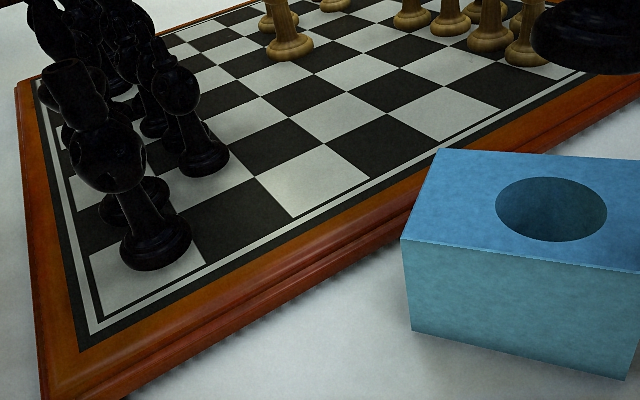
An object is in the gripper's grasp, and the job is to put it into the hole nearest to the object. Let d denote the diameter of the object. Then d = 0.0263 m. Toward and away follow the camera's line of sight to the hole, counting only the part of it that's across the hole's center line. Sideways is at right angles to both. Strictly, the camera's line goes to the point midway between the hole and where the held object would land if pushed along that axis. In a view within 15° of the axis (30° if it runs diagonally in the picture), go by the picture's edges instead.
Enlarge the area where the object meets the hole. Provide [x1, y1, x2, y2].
[260, 0, 640, 380]
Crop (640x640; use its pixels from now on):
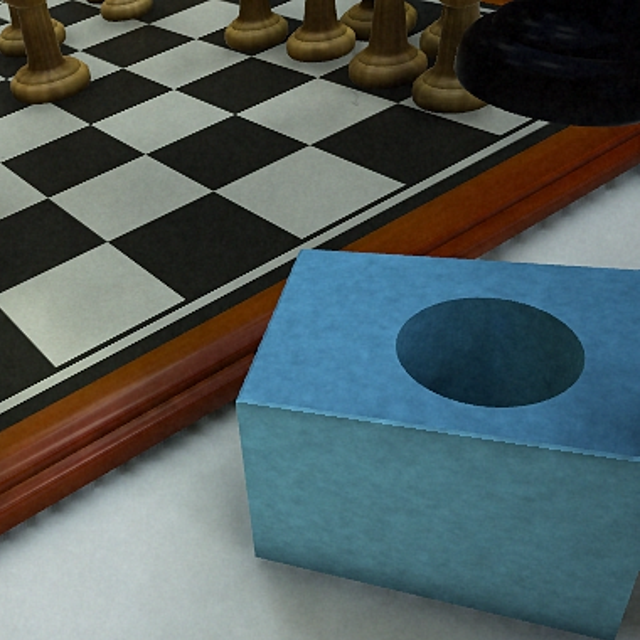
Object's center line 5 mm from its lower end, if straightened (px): (561, 48)
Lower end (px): (555, 86)
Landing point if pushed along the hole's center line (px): (515, 347)
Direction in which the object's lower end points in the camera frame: [0.00, 0.77, 0.64]
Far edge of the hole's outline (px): (494, 298)
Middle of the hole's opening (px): (486, 348)
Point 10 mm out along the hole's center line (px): (492, 299)
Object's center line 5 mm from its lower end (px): (570, 48)
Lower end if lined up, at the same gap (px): (518, 90)
